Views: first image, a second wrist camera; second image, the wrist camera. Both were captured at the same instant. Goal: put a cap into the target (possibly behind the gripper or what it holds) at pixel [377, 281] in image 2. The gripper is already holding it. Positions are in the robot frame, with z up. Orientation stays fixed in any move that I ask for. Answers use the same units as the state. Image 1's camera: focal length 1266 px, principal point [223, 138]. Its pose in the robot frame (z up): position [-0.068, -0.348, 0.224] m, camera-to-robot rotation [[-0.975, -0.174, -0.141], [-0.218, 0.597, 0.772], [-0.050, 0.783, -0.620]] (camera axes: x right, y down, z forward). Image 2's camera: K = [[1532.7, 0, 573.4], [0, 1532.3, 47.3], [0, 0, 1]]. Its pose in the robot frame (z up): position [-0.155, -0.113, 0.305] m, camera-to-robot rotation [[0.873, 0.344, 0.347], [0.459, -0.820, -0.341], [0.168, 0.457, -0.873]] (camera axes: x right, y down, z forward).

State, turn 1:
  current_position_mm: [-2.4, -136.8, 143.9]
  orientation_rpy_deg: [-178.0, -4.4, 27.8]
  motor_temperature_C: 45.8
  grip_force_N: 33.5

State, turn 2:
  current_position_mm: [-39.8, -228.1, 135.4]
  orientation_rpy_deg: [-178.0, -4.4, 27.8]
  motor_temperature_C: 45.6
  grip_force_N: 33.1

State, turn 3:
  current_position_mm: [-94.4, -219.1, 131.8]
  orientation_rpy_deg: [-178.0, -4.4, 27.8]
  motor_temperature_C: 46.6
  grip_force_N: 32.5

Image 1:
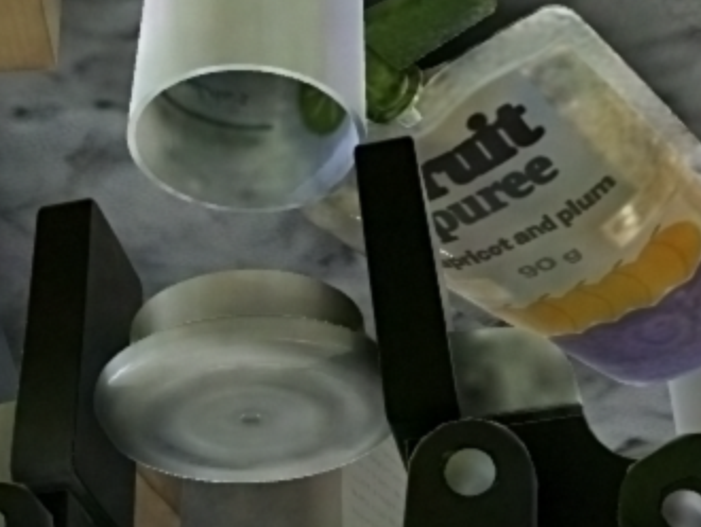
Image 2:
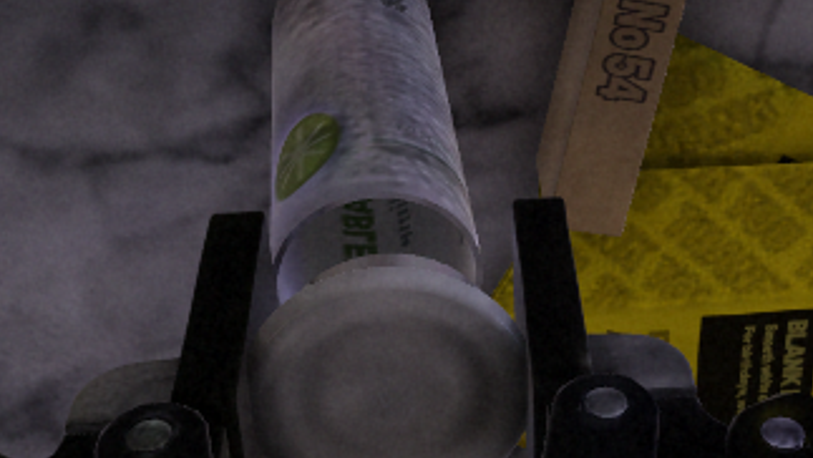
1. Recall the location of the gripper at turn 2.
[-39.8, -228.1, 135.4]

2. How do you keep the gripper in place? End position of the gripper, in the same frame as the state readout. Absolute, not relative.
[-94.4, -219.1, 131.8]

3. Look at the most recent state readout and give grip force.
32.5 N
